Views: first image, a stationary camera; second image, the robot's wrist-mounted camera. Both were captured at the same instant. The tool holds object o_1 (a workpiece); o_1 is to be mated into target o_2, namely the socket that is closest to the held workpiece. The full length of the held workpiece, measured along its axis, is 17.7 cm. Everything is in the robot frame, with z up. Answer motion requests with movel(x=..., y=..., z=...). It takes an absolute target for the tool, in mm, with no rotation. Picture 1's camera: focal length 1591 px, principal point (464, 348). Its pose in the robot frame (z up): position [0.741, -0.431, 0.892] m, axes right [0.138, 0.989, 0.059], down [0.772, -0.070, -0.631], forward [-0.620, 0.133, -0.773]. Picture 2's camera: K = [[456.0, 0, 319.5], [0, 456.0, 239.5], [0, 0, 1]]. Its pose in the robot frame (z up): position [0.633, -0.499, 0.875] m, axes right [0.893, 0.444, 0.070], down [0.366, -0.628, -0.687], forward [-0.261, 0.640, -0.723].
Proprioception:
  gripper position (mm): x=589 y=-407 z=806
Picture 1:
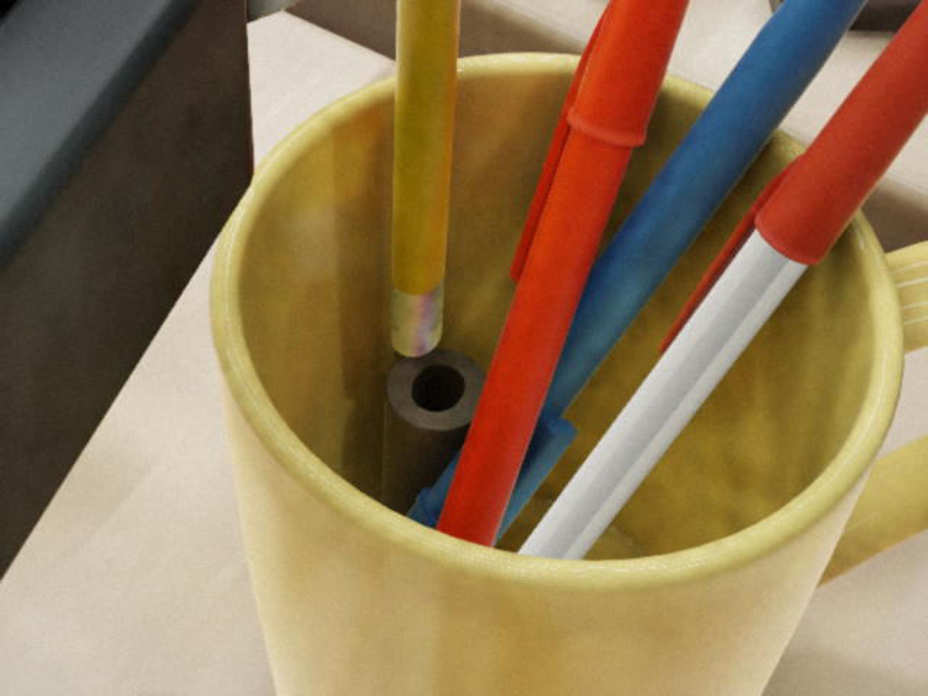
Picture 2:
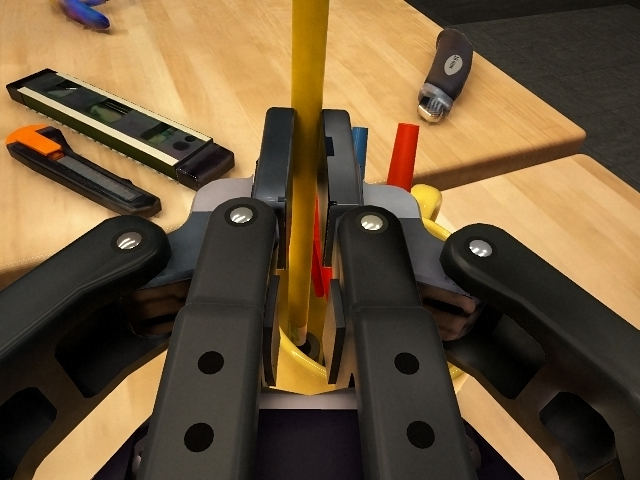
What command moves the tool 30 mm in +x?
movel(x=619, y=-407, z=806)
